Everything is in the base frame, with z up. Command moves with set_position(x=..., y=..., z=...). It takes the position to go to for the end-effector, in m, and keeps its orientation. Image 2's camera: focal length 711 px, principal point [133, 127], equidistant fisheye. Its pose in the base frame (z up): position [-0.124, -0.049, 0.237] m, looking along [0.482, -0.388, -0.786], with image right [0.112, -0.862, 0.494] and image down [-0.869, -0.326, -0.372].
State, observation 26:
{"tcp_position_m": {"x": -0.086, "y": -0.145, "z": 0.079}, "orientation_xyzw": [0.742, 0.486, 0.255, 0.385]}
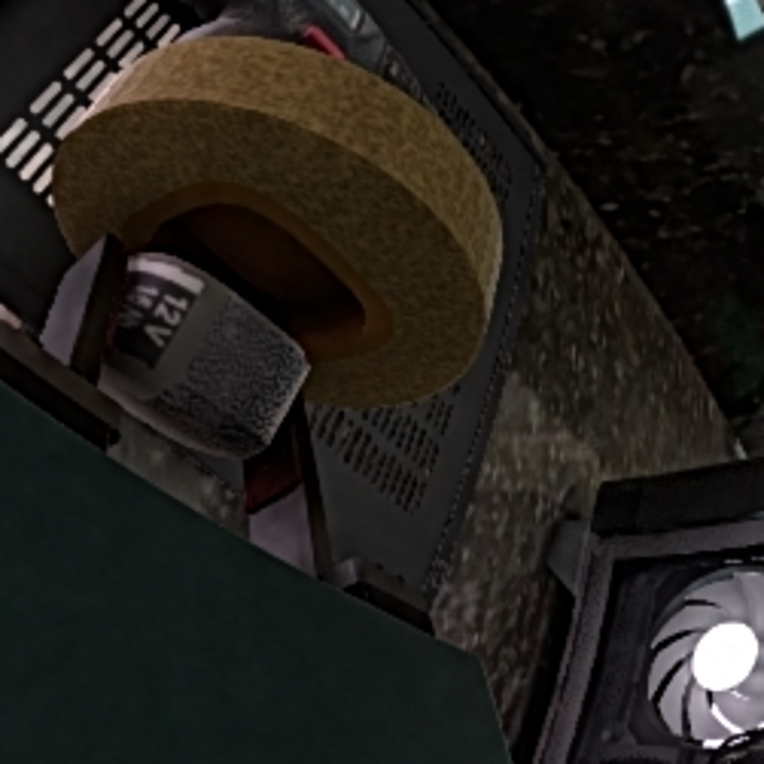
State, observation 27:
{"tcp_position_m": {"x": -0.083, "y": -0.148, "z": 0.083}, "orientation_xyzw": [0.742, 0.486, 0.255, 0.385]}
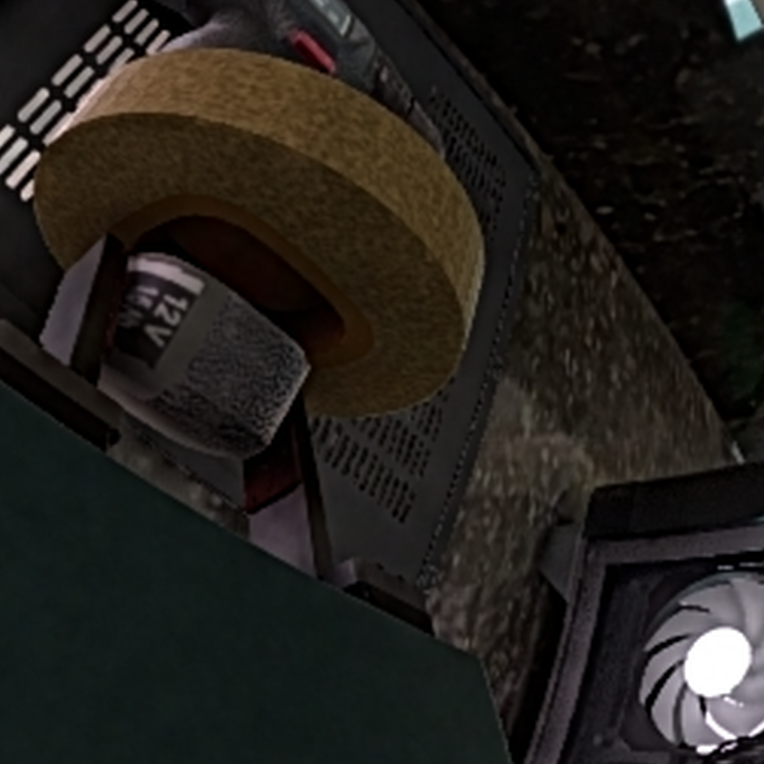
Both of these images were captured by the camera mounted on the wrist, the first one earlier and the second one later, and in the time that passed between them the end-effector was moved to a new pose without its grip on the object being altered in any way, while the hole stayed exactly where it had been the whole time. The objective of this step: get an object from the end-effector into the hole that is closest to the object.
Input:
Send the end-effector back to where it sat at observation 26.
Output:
set_position(x=-0.086, y=-0.145, z=0.079)
